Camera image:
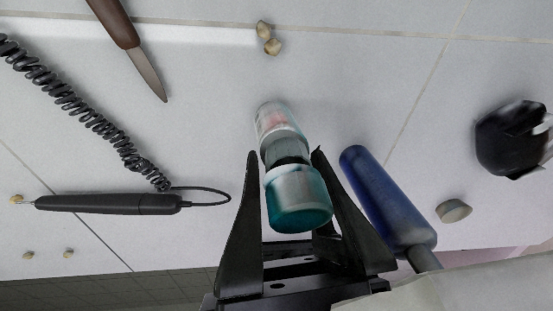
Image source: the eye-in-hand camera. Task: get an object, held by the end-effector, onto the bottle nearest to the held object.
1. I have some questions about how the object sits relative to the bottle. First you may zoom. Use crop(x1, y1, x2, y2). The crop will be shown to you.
crop(240, 130, 350, 240)
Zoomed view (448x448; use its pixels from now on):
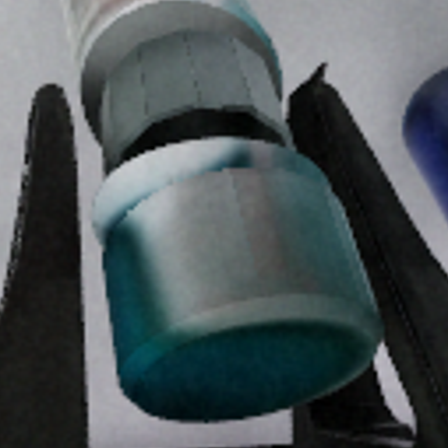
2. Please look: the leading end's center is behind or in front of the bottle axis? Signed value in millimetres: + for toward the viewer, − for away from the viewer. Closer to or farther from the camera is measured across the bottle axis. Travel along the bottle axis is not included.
-0.8
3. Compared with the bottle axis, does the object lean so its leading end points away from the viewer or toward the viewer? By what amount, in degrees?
15.6° toward
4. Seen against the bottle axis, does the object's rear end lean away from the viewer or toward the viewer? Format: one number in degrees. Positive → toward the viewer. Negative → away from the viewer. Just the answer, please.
-15.6
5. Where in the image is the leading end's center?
(209, 218)
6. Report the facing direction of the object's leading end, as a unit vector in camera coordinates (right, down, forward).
[-0.09, -0.80, 0.60]
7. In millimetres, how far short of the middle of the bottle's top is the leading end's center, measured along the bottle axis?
7.9 mm
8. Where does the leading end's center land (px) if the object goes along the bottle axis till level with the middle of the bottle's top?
(202, 182)
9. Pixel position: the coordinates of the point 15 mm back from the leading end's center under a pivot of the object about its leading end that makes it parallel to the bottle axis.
(226, 299)
